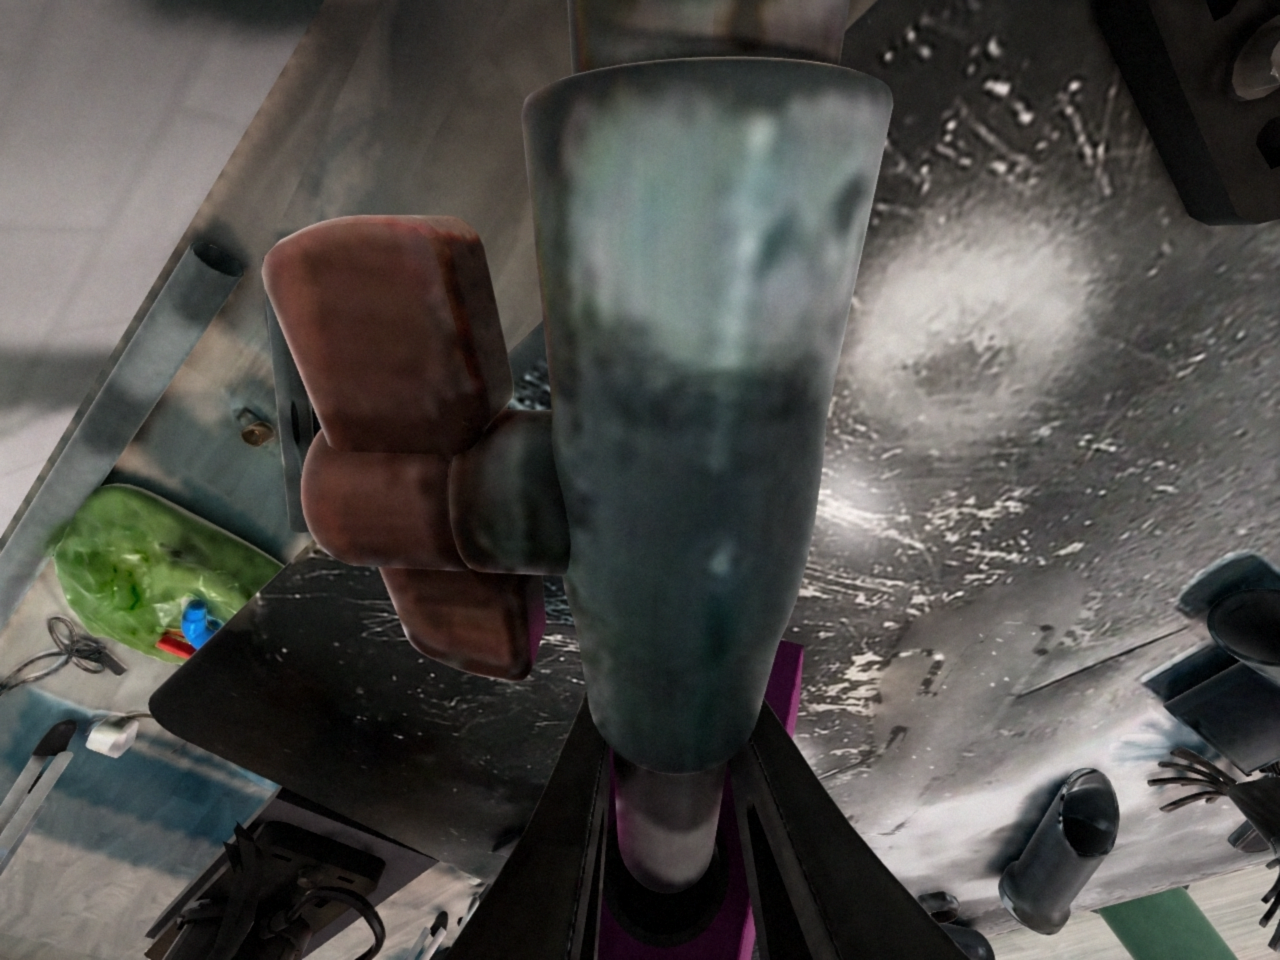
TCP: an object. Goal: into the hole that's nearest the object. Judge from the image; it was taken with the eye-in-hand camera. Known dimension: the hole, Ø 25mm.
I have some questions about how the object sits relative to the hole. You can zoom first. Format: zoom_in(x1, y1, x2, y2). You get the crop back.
zoom_in(450, 460, 950, 960)
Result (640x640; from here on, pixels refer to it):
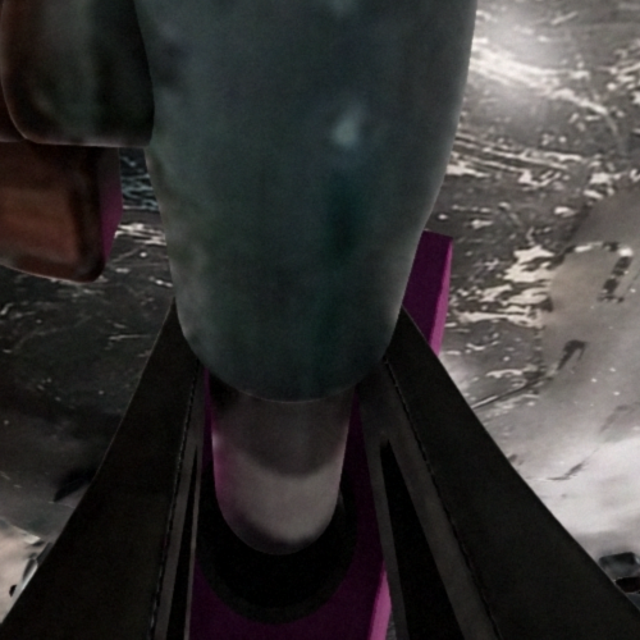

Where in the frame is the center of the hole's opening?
(273, 511)

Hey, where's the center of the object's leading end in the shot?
(276, 477)

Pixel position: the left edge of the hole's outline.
(202, 528)

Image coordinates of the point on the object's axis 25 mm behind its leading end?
(279, 400)

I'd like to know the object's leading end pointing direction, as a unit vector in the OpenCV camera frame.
[0.01, 0.87, 0.50]

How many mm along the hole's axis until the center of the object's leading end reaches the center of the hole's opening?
3 mm

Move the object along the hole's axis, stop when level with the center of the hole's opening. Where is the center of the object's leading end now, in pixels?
(277, 487)

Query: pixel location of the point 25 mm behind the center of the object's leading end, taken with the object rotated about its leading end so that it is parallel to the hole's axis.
(262, 395)

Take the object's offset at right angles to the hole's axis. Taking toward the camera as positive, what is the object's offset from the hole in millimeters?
-3 mm

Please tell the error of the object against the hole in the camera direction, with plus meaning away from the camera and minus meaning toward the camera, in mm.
+3 mm

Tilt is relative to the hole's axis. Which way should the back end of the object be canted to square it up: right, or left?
It should be canted left.

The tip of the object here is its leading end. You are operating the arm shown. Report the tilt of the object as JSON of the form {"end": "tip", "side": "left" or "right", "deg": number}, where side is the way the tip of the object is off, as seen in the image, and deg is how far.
{"end": "tip", "side": "left", "deg": 6}

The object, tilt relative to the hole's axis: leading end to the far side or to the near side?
Far side

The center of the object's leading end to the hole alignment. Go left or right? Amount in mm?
2 mm left

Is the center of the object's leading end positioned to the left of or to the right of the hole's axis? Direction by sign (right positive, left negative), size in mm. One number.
2
